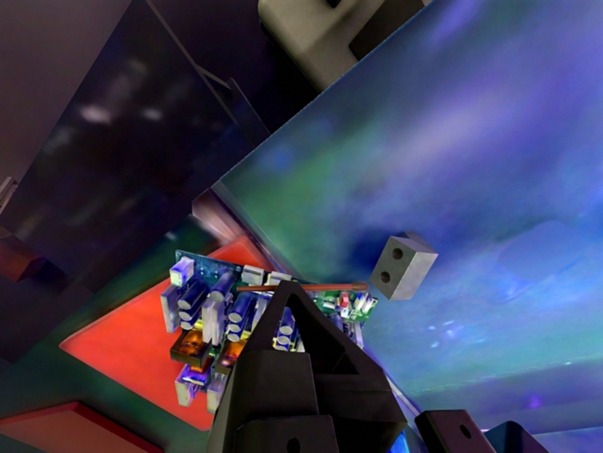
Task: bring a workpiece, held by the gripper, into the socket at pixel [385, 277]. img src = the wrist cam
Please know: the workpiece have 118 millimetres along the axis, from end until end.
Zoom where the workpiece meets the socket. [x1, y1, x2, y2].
[320, 230, 420, 330]
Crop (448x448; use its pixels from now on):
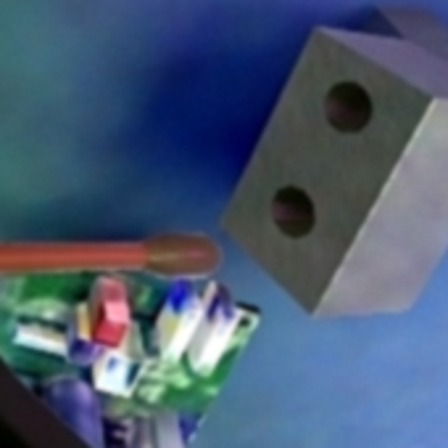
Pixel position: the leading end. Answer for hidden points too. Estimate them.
(213, 254)
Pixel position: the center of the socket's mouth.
(292, 211)
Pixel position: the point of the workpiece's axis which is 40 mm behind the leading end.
(59, 257)
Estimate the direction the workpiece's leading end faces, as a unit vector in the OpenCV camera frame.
[0.89, 0.13, 0.44]
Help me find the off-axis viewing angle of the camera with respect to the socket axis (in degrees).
39°
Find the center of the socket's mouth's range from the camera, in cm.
22.1 cm
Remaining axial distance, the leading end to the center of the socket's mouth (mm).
32.4 mm
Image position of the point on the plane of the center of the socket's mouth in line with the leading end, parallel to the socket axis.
(316, 251)
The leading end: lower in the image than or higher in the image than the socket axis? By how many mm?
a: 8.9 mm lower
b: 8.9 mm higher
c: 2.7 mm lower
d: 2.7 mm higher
a
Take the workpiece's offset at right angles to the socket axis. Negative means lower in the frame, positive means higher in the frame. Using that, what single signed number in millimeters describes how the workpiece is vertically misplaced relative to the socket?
-8.9 mm
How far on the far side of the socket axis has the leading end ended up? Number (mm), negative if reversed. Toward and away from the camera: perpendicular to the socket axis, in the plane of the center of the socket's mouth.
-4.8
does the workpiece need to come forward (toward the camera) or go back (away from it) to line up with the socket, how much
back, 4.8 mm
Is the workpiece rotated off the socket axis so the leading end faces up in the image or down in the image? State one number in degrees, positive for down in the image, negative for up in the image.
0
